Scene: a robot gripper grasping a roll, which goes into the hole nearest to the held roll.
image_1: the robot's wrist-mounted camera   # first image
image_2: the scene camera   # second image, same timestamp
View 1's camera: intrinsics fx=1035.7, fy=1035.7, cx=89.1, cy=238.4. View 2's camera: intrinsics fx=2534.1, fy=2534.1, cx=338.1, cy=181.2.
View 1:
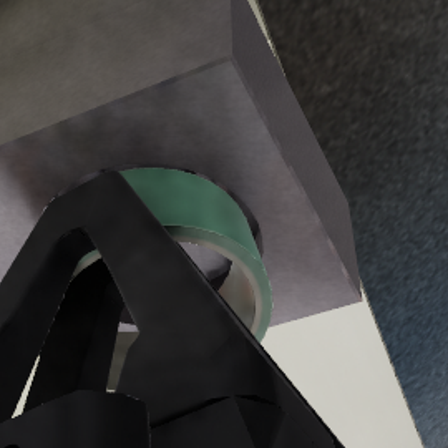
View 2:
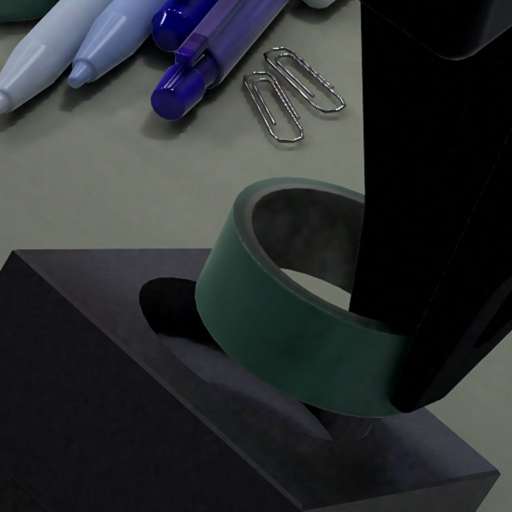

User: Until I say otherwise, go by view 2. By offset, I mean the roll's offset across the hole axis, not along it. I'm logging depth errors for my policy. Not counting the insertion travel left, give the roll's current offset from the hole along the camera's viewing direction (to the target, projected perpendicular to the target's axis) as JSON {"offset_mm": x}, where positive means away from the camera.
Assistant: {"offset_mm": -5.6}

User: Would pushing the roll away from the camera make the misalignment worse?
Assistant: No

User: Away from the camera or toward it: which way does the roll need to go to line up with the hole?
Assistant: away

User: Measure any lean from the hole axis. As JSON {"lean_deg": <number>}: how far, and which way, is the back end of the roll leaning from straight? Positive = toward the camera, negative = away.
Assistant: {"lean_deg": 11.2}

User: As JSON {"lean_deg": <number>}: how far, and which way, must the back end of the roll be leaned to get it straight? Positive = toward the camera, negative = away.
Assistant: {"lean_deg": -11.2}

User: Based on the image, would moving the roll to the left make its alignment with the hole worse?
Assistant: No

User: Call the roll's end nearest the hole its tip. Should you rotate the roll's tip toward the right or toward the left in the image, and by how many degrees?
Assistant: Toward the left, 5.1°

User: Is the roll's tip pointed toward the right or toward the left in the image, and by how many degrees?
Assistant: Toward the right, 5.1°
